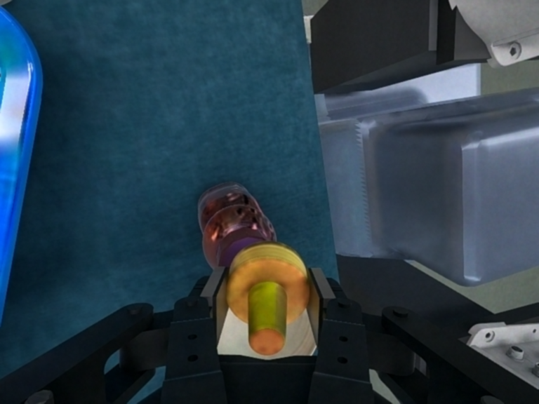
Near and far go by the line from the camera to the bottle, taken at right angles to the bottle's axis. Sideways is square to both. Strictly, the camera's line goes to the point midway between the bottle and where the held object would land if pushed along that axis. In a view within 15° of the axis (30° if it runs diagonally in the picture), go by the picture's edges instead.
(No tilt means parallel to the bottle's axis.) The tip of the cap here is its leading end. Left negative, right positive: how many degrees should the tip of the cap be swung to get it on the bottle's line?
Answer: -15°

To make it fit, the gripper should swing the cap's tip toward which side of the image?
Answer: Left

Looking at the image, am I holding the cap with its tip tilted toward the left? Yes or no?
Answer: No

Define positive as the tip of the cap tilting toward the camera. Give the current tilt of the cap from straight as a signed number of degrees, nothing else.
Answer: 2

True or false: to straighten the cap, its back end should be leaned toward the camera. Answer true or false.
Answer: true

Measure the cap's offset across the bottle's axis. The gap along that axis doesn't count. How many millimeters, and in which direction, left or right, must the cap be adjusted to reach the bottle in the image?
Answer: 7 mm, left

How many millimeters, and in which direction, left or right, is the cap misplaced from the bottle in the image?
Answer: 7 mm, right

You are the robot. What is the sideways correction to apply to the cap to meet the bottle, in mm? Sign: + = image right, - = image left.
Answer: -7 mm
